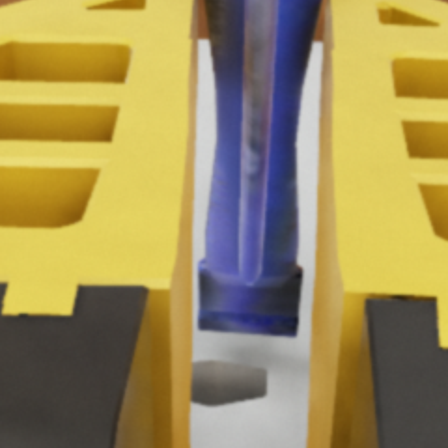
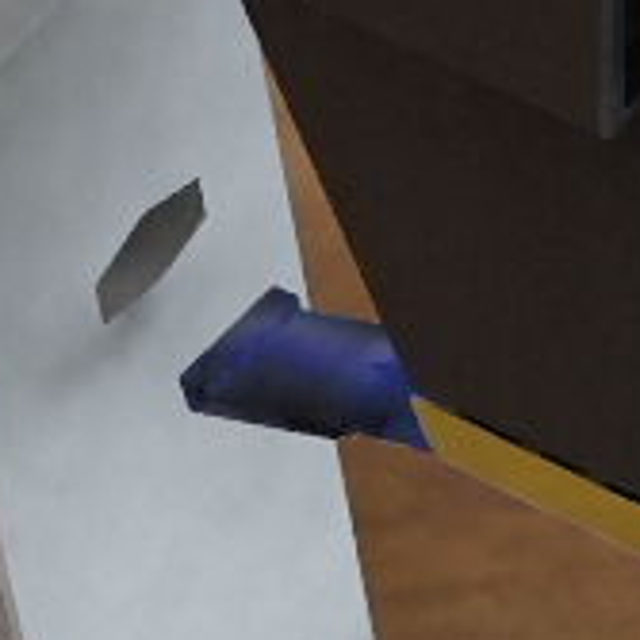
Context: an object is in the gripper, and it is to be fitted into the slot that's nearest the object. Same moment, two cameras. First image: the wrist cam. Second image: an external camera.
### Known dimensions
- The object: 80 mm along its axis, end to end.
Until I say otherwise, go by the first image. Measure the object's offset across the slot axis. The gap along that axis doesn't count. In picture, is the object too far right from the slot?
Yes

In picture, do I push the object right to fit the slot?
No

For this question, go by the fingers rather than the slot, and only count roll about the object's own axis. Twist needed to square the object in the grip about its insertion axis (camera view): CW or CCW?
CCW

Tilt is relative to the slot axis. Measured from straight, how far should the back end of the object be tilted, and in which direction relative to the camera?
9.0°, away from the camera

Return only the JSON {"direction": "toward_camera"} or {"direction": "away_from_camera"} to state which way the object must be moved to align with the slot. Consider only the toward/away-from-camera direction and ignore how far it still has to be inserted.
{"direction": "toward_camera"}

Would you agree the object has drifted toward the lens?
No

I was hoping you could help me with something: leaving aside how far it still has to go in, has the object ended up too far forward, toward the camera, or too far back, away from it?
back
